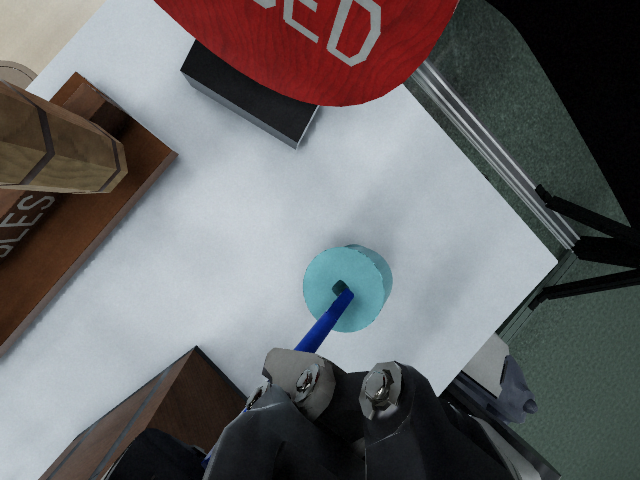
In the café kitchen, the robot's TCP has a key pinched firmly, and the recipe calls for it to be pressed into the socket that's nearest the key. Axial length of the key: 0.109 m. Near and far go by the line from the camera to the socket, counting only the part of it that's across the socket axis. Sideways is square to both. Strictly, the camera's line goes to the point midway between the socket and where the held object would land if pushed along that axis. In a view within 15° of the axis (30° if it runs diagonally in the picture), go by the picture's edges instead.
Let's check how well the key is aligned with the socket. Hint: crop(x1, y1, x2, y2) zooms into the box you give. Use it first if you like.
crop(300, 240, 400, 340)
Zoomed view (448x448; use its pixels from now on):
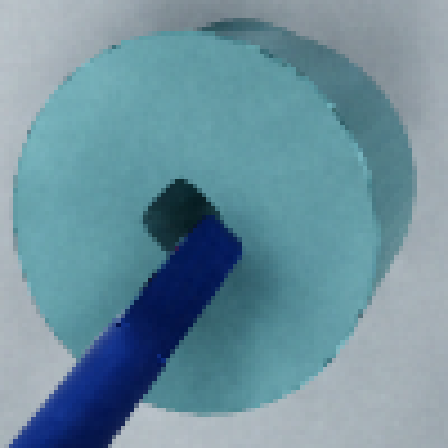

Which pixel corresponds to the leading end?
[217, 238]

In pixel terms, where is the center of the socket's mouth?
[182, 221]

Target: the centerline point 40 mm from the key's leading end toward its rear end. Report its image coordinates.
[89, 406]

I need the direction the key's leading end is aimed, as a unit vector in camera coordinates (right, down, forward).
[0.49, -0.33, 0.81]

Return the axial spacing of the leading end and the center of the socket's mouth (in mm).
2.4 mm

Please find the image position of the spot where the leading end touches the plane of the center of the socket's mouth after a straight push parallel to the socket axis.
[221, 235]

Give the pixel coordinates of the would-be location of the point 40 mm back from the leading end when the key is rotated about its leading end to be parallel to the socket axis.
[128, 297]

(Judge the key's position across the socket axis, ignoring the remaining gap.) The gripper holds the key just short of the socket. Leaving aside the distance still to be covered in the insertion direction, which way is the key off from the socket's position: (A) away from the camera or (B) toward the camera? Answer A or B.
B

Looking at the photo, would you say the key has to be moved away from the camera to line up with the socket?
Yes

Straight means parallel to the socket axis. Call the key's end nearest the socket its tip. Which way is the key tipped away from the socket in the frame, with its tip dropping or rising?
rising

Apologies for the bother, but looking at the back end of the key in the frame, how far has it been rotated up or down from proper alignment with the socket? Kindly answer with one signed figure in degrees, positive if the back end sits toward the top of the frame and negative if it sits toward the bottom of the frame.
-13°

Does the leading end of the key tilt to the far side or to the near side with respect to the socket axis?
Near side

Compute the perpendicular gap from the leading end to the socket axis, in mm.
6.6 mm

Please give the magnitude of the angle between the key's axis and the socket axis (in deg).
23 degrees
